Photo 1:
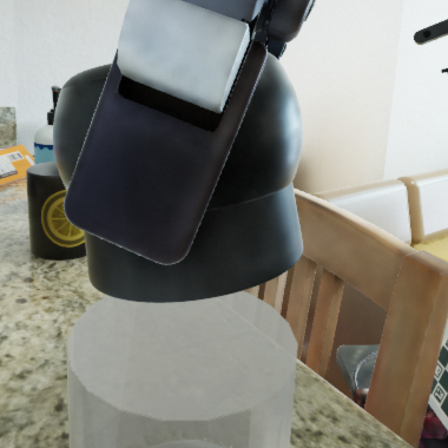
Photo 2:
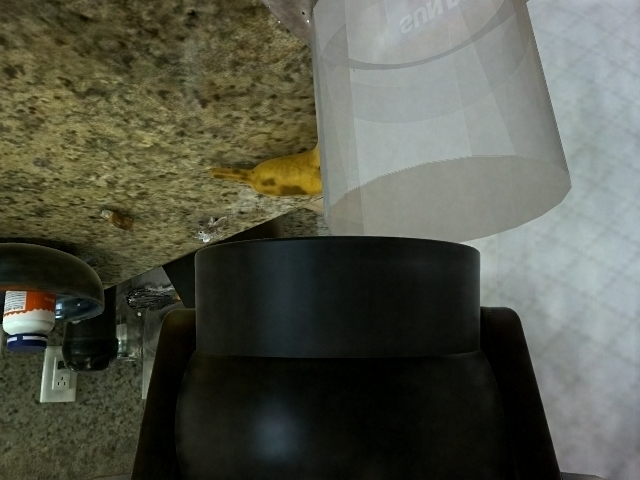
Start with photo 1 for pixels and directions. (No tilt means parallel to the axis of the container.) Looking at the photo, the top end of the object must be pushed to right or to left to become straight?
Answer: right
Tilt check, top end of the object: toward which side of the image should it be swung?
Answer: Right
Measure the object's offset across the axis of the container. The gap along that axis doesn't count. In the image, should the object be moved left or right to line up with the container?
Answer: Left
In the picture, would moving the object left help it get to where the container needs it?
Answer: Yes
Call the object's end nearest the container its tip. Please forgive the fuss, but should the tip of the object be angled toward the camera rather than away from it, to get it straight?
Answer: No
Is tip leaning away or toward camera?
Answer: toward
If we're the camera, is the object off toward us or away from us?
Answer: away from us
